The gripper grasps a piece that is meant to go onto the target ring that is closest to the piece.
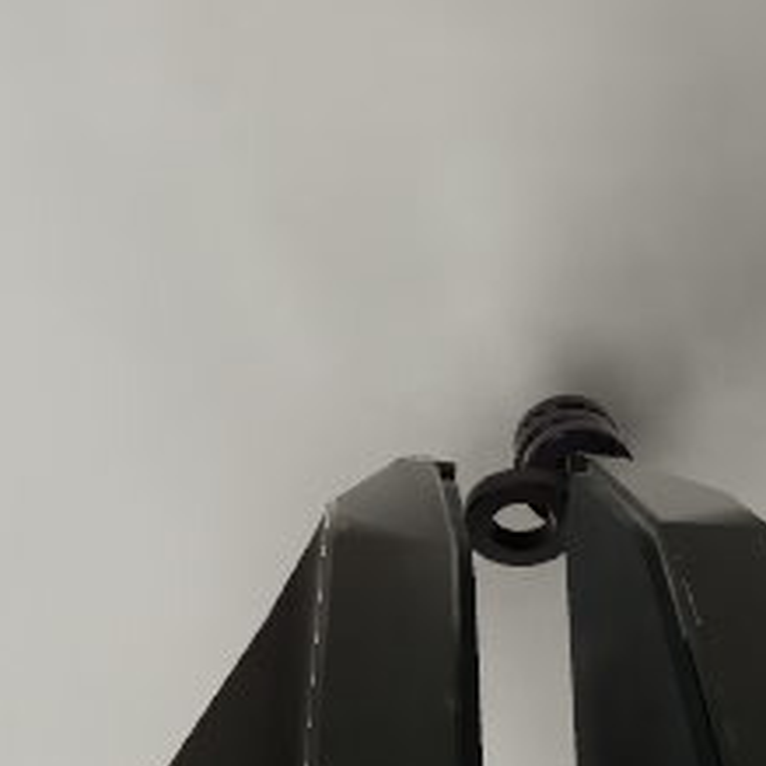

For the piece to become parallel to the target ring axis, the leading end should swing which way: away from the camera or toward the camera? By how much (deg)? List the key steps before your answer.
If it were straight, the piece would be seen about 29° from end-on
It's seen about 44° from end-on
Its tail end leans 44 - 29 = 15° away from the camera, so its leading end points toward the camera
Answer: Away, 15°

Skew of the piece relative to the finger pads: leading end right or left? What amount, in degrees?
Unclear from this view: probably between 10° left and 21° right. I'd look again from closer, or from another side.

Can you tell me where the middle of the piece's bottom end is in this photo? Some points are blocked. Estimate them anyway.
x=521, y=508

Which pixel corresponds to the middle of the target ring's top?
x=579, y=482

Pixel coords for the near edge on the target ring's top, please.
x=571, y=430

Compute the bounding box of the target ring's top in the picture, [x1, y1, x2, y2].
[522, 430, 637, 532]

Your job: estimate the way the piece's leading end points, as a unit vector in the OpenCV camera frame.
[0.03, -0.62, 0.79]

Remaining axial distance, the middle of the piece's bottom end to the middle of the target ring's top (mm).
3.2 mm

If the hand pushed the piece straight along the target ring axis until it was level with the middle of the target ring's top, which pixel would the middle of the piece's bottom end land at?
x=519, y=489

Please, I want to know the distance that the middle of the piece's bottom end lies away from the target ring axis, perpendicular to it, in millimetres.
5.0 mm
